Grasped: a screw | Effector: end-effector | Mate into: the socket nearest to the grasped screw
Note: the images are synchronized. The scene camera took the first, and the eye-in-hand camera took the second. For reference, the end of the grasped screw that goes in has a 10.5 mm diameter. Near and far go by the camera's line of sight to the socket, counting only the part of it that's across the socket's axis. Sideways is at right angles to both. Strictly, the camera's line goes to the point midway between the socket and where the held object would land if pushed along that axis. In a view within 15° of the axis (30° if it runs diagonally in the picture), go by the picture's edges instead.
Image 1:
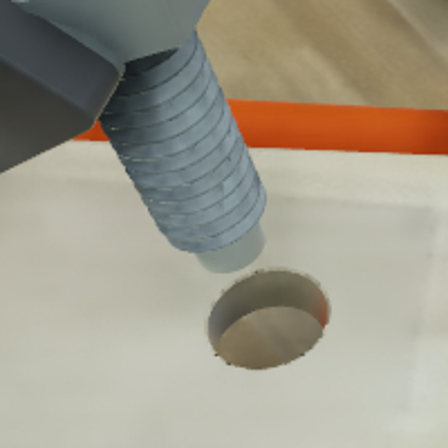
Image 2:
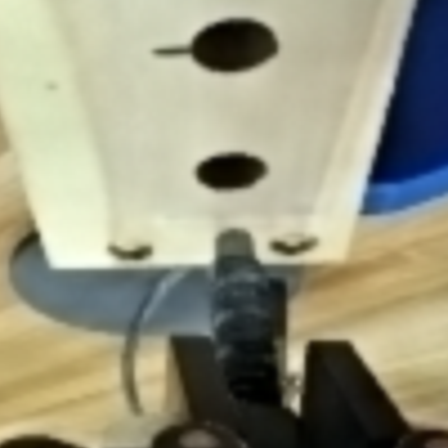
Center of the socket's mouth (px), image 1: x=268, y=317
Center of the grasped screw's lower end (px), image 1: x=233, y=248
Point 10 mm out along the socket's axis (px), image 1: x=266, y=278
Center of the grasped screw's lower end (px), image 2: x=233, y=239
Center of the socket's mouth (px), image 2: x=230, y=172
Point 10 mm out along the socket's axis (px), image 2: x=231, y=216
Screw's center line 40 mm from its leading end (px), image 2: x=251, y=423
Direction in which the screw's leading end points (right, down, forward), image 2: [0.05, -0.81, 0.58]
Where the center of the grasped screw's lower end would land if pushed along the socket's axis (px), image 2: x=230, y=163
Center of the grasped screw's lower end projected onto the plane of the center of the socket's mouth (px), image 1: x=239, y=317
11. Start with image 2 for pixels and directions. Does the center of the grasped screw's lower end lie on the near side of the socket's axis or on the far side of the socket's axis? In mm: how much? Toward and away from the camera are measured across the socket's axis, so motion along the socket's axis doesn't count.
Near side, 3.4 mm
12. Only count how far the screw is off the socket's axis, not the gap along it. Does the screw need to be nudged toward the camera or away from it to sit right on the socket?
Away from it
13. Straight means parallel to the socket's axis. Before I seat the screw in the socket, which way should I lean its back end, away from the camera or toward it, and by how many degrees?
Away from the camera, by 12.1 degrees.
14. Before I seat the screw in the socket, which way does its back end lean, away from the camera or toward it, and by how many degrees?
Toward the camera, by 12.1 degrees.
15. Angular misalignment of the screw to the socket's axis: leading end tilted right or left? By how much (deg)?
Left, 2.9°
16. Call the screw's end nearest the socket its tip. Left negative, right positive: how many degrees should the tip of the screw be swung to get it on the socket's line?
2.9°
